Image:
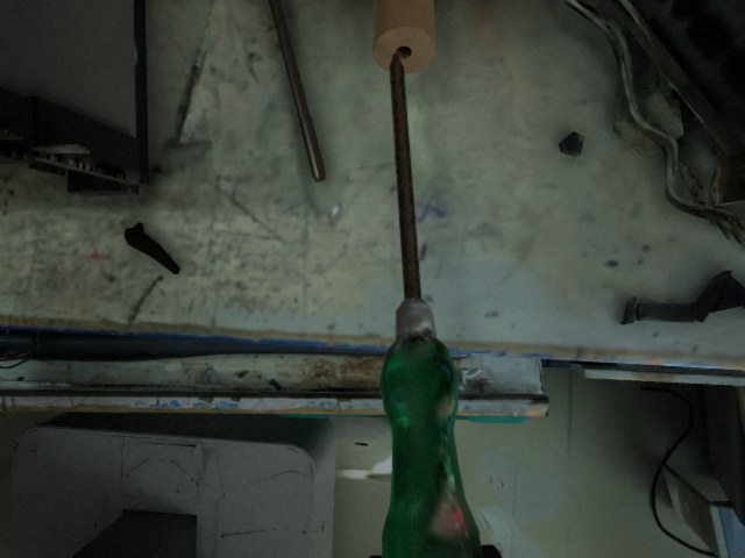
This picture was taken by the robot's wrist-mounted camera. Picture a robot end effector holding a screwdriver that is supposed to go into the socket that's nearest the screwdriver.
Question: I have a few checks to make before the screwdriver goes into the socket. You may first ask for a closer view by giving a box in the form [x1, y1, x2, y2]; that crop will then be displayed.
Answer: [340, 20, 470, 150]
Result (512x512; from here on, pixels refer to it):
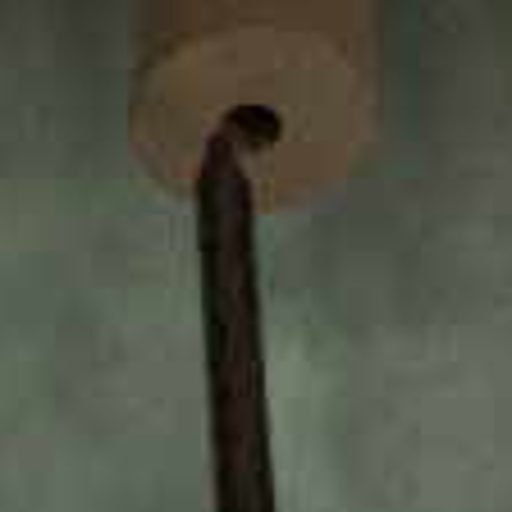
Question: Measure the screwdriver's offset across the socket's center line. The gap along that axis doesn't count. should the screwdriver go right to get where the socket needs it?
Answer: yes
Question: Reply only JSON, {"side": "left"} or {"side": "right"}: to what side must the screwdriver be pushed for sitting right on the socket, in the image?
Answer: {"side": "right"}
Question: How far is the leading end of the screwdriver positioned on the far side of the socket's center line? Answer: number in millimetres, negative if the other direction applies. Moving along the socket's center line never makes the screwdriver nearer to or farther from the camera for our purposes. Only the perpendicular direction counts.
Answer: -4
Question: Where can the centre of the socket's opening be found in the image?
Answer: (250, 128)
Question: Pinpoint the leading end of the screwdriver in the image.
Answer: (218, 137)
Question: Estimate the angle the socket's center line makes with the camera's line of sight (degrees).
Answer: 47°
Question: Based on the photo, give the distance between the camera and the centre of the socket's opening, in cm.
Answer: 21.1 cm
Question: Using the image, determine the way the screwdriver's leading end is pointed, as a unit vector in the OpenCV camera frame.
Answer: [-0.04, -0.93, 0.38]
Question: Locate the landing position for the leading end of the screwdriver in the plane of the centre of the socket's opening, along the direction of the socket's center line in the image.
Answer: (218, 92)
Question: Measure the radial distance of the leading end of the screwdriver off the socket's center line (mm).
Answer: 5 mm
